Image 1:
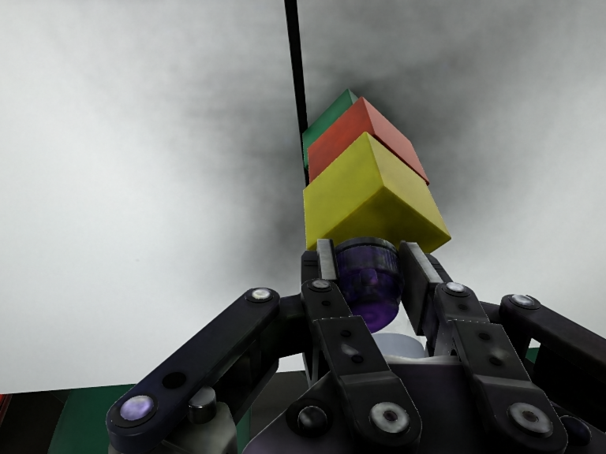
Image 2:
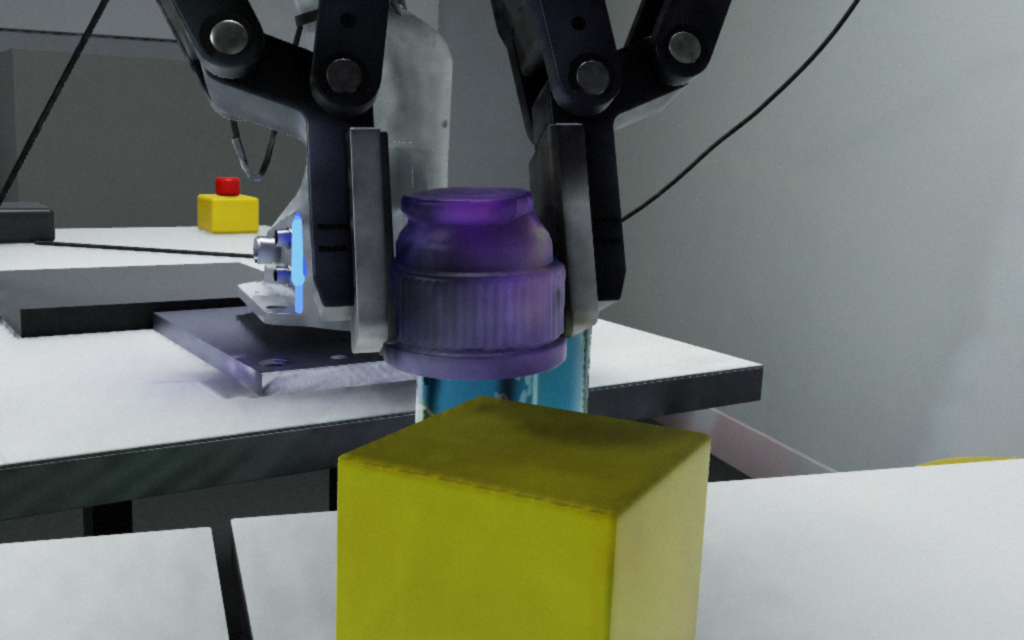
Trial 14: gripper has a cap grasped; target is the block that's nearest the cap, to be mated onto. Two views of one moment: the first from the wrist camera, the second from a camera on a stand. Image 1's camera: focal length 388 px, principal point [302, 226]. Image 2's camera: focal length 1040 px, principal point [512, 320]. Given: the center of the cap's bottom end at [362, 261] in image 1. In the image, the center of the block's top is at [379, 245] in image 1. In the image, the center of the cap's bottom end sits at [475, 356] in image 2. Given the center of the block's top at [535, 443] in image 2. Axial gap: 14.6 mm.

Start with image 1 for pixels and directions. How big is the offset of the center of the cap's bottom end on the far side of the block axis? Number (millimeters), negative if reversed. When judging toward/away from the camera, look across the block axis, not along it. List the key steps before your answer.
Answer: Image 1: leading end at [362, 261], block at [379, 245]
Image 2: leading end at [475, 356], block at [535, 443]
Let g be the gap along the axis, d the offset away from image 1's camera, and s the offset to the right in image 1
s ≈ -8.8 mm
In image 1 it looks 5.3 mm out along the axis: 0.72 g + 0.69 d + 0.02 s = 5.3
In image 2 it looks 14.5 mm out along the axis: 0.96 g - 0.25 d + 0.15 s = 14.5
Solving: g = 14.6 mm, d = -7.3 mm
So: -7.3

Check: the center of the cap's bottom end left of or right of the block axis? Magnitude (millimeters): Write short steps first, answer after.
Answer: Leading end at [362, 261], block at [379, 245]
Gap along the axis ≈ 14.6 mm
Pushed straight on, it lands at [358, 238]
Its miss has a component of 18.9 px left
Scale that way ≈ 2.14 px/mm
Offset = 18.9 / 2.14 = 8.8 mm
So: 8.8 mm left

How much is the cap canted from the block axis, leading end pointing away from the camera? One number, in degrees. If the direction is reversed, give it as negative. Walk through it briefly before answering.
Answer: If it were straight, the cap would be seen about 48° from end-on
It's seen about 49° from end-on
Its back end leans 49 - 48 = 1° away from the camera, so its leading end points toward the camera
So: -1

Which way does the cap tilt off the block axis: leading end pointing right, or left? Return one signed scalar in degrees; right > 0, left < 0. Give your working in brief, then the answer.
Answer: Leading end at [362, 261]
20 mm back along its center line: [367, 298]
If it were straight, that would be at [370, 297]
The difference has a component of 2.8 px left
At about 2.5 px/mm, that's 2.8 / 2.5 = 1.1 mm
Its back end leans asin(1.1 / 20) = 3° that way, so its leading end points right
So: 3
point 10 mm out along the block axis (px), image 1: [383, 260]
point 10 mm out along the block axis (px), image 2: [538, 388]
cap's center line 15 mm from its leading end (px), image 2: [474, 272]
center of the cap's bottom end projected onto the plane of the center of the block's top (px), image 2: [471, 437]
